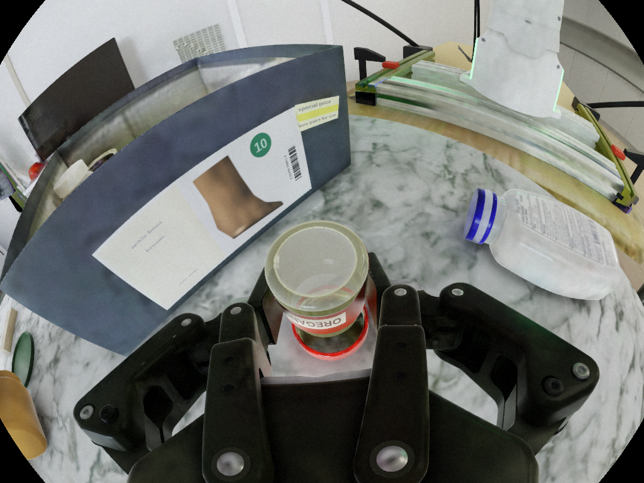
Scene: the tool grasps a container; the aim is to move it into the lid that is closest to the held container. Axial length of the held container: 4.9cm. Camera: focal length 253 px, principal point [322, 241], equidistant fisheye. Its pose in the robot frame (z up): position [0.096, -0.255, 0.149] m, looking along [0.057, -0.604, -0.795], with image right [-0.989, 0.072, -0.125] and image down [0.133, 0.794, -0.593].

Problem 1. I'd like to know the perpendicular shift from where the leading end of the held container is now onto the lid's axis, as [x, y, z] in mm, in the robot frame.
[-1.5, 9.0, 0.0]
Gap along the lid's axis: 1 mm
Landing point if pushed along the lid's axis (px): [325, 304]
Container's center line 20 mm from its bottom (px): [321, 288]

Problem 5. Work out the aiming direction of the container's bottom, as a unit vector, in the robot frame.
[0.02, 0.00, -1.00]
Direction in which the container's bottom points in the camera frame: [0.10, 0.59, 0.80]

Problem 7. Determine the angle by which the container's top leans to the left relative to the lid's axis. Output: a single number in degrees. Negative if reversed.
-1.2

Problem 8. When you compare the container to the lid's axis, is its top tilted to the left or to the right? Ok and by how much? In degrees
1.2 degrees right

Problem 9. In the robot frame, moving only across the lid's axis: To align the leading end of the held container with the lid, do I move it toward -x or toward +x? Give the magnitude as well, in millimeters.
2 mm -x
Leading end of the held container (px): [325, 303]
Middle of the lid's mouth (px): [329, 318]

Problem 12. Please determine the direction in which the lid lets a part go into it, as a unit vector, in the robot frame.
[0.00, 0.00, -1.00]
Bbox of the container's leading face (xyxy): [290, 273, 360, 337]

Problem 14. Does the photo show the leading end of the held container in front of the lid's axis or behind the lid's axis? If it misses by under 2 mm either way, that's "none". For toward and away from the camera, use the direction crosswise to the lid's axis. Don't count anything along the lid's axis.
Behind

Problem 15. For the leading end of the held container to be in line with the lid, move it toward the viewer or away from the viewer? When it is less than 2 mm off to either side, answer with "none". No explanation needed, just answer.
Toward
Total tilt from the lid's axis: 1.2 degrees
